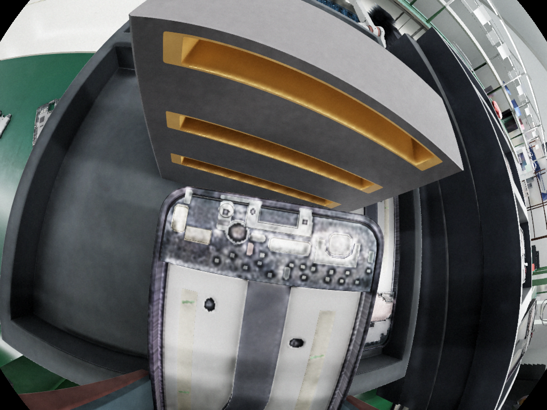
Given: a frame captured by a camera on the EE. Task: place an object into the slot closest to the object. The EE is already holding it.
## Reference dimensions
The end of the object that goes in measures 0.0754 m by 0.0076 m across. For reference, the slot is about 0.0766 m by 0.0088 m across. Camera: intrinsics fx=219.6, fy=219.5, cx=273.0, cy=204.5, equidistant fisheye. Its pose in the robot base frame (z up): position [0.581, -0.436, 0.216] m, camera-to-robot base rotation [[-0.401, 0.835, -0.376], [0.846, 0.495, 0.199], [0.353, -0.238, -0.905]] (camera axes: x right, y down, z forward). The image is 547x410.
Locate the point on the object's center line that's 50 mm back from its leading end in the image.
(255,347)

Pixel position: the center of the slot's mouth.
(286,155)

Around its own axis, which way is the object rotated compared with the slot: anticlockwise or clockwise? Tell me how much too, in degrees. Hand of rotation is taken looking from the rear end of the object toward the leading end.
anticlockwise, 16°

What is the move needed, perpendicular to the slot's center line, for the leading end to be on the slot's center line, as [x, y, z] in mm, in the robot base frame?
[0.0, 0.1, 0.6]

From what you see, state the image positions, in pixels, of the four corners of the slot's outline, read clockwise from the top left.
(179,114), (375,183), (361,190), (179,129)

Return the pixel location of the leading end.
(278,201)

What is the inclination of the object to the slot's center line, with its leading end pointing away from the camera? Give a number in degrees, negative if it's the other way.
-9

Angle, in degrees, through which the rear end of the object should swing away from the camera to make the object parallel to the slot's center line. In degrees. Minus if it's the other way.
-9

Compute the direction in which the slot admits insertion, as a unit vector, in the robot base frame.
[-0.96, -0.27, 0.00]

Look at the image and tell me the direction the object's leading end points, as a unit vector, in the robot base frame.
[-0.93, -0.32, 0.15]

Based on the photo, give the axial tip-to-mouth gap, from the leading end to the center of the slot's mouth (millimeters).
17.2 mm

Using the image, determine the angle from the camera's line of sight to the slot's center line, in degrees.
59°

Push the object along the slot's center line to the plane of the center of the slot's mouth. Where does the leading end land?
(285,156)
